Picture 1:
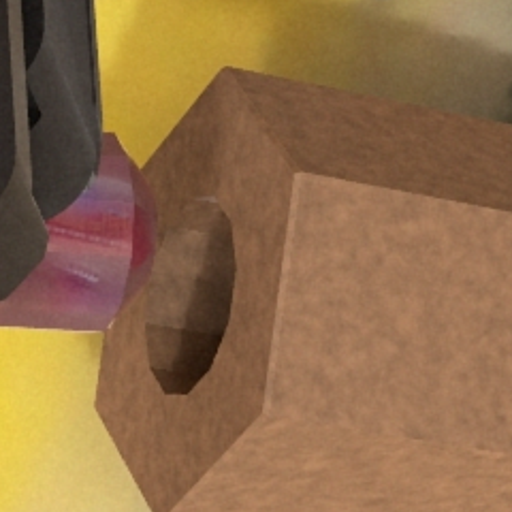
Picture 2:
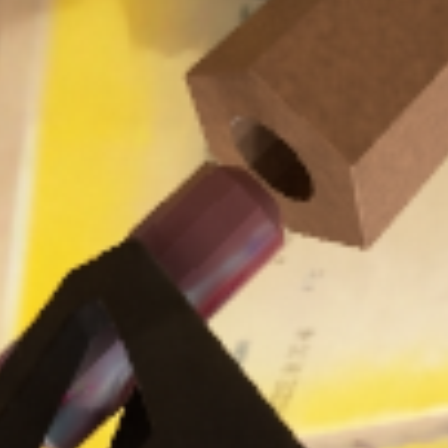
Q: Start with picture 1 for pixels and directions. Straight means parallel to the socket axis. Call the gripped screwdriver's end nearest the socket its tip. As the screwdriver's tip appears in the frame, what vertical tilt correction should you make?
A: Tip tilted down
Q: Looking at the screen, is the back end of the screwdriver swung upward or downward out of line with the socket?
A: downward
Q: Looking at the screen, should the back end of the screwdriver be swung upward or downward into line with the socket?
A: upward
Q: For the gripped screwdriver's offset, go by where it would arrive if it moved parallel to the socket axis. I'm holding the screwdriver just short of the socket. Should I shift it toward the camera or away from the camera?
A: I should shift it away from the camera.
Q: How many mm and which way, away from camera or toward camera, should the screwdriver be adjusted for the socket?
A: 5.7 mm away from the camera.
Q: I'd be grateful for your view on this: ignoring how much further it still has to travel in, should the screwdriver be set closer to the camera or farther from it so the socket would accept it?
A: farther
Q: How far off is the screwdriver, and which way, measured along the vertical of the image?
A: 5.2 mm toward the top
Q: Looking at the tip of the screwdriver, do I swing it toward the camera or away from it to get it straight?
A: Away
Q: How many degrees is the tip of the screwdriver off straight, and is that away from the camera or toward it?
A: 5°, toward the camera
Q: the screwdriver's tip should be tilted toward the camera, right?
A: no
